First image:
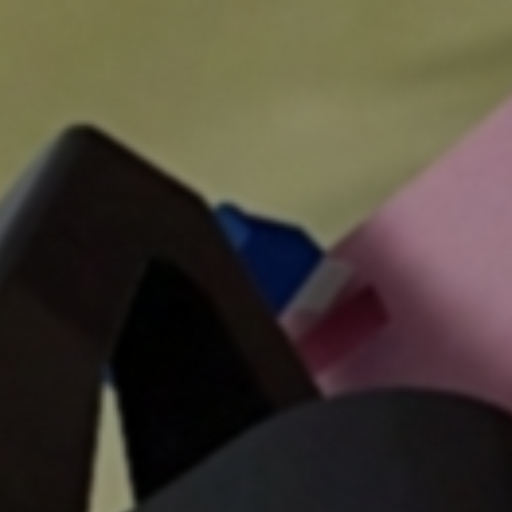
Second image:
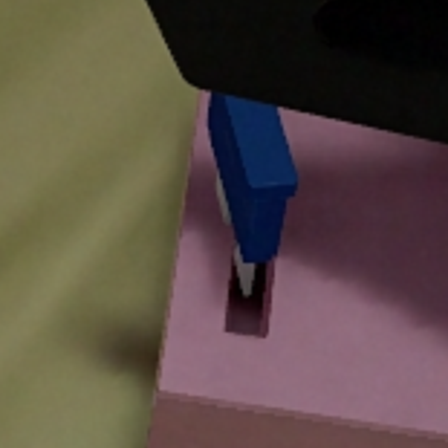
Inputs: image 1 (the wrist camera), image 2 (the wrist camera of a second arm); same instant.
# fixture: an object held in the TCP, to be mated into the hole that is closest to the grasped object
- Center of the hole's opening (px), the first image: (303, 360)
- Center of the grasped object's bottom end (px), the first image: (307, 328)
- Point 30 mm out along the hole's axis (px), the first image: (64, 327)
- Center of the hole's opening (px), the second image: (254, 259)
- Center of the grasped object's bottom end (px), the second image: (232, 241)
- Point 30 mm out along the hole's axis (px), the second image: (301, 29)
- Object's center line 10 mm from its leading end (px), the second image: (243, 170)
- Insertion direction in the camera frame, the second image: [0.00, 0.61, 0.79]
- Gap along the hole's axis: 0 mm
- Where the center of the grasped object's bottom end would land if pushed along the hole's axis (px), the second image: (232, 241)
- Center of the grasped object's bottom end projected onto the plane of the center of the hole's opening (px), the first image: (308, 328)

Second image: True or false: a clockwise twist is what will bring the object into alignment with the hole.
True

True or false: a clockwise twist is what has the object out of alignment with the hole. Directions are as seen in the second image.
False

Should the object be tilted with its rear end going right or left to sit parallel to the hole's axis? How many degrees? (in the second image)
1 degree right

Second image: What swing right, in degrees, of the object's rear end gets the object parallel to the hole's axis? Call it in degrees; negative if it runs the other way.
+1

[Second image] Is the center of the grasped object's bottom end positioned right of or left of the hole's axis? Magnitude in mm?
2 mm left

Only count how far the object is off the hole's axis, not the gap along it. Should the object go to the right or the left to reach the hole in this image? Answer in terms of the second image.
The right

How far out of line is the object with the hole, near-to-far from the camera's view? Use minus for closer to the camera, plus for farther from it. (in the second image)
+2 mm

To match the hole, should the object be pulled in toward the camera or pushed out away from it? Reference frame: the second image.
Pulled in
